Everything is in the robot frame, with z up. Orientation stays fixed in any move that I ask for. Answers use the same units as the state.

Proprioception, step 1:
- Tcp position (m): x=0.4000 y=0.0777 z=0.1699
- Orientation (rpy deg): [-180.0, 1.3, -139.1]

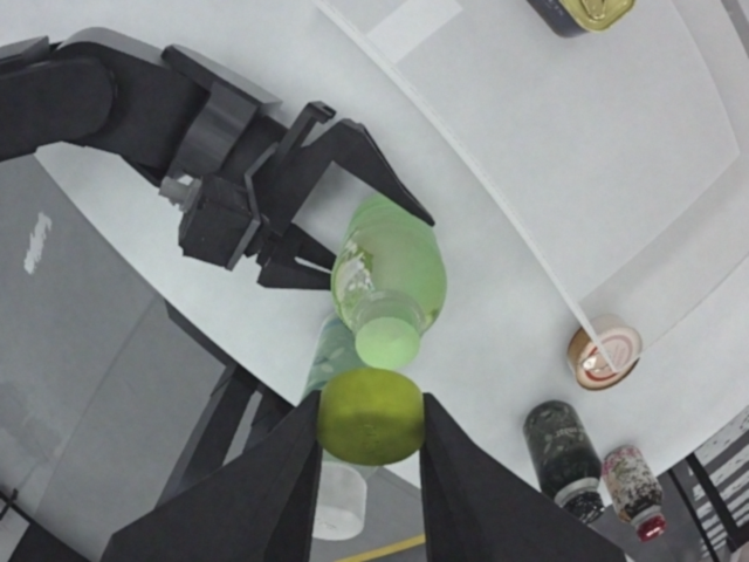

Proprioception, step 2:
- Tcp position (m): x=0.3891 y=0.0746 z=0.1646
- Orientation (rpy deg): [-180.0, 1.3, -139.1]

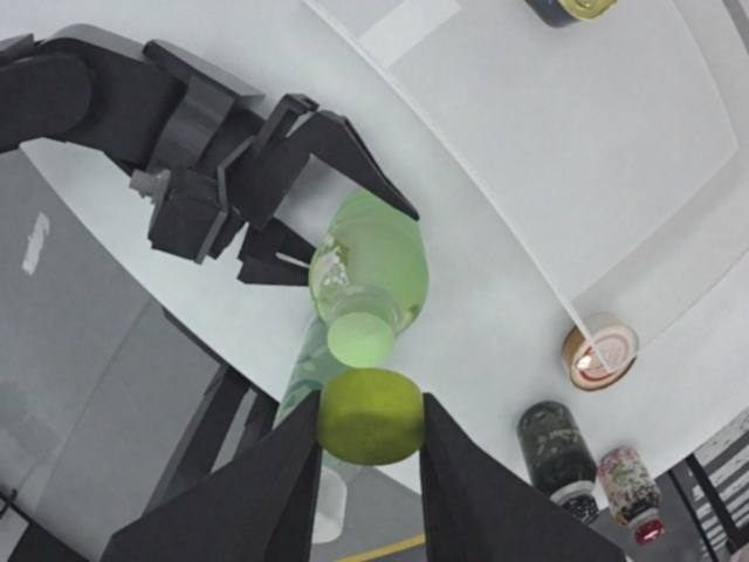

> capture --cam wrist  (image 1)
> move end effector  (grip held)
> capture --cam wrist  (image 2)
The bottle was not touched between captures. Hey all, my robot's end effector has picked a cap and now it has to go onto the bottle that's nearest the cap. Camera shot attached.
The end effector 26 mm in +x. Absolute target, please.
x=0.4151 y=0.0746 z=0.1646
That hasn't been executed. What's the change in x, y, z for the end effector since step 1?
x=-0.0109 y=-0.0031 z=-0.0053
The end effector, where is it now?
x=0.3891 y=0.0746 z=0.1646
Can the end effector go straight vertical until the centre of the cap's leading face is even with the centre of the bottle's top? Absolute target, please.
x=0.3891 y=0.0746 z=0.1283
